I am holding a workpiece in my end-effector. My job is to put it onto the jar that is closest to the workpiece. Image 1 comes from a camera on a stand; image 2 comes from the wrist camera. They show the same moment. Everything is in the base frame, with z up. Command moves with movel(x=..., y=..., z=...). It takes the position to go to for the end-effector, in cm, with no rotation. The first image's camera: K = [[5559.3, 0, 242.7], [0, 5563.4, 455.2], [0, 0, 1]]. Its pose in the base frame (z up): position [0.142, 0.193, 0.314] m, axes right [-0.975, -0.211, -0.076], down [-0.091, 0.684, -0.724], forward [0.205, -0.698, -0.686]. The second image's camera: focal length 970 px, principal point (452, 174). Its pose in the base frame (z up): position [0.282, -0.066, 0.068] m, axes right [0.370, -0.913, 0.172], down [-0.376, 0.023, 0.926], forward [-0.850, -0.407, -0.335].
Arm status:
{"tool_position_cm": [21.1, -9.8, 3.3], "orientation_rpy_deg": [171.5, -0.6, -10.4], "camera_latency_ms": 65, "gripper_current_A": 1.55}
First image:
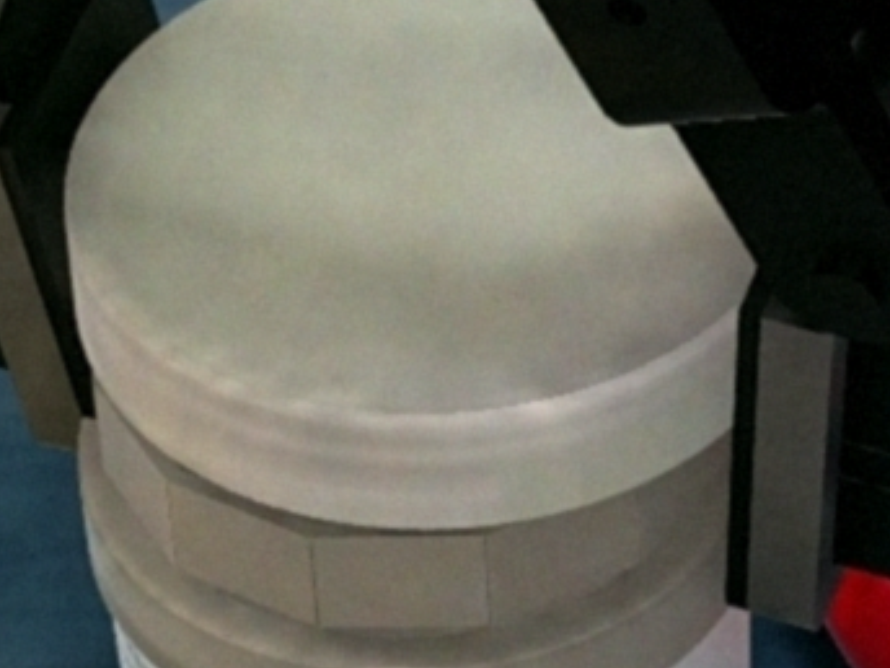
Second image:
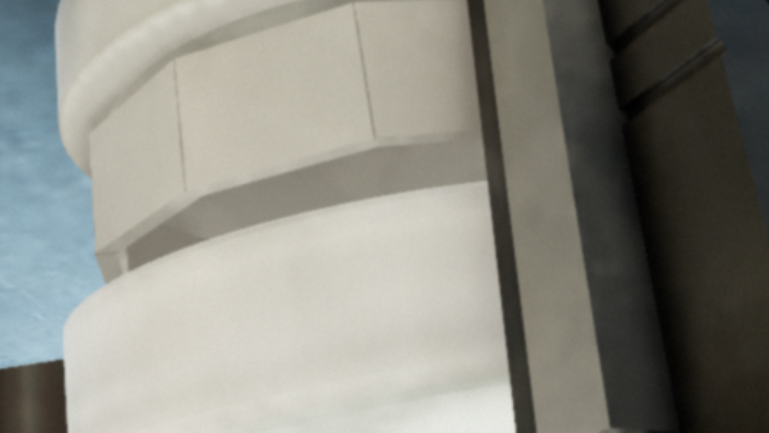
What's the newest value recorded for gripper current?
1.55 A
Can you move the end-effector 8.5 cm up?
movel(x=21.1, y=-9.8, z=11.8)
